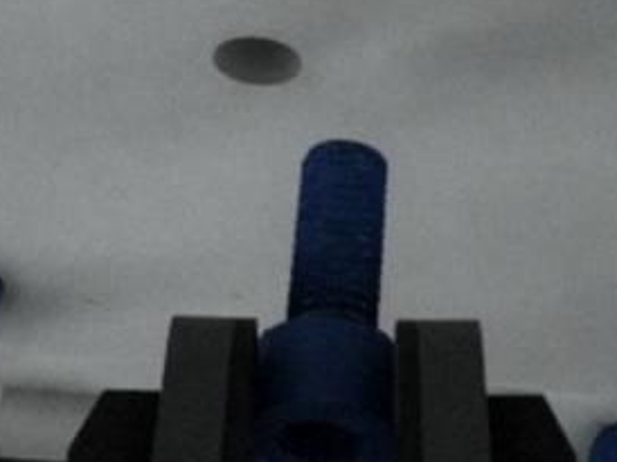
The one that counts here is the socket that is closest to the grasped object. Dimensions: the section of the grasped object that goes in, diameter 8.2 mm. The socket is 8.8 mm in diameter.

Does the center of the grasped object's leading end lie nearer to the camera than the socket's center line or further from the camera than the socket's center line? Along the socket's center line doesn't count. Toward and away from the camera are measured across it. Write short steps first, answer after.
Leading end at (345, 162), socket at (257, 62)
Gap along the axis ≈ 11.2 mm
Pushed straight in, it lands at (353, 61)
Its miss has a component of 11.4 px nearer to the camera
Scale that way ≈ 5.28 px/mm
Offset = 11.4 / 5.28 = 2.2 mm
Answer: nearer
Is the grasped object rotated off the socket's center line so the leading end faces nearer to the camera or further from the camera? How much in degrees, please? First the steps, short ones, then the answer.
If it were straight, the grasped object would be seen about 62° from end-on
It's seen about 52° from end-on
Its back end leans 62 - 52 = 10° nearer to the camera, so its leading end points further from the camera
Answer: further, 10°
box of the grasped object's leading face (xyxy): [302, 134, 388, 188]
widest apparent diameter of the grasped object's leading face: 86 px
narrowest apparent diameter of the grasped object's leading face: 53 px
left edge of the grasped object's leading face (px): (302, 157)
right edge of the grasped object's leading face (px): (388, 166)
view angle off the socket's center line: 59°
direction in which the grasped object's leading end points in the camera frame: [0.06, -0.67, 0.74]
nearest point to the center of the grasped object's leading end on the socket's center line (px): (244, 162)
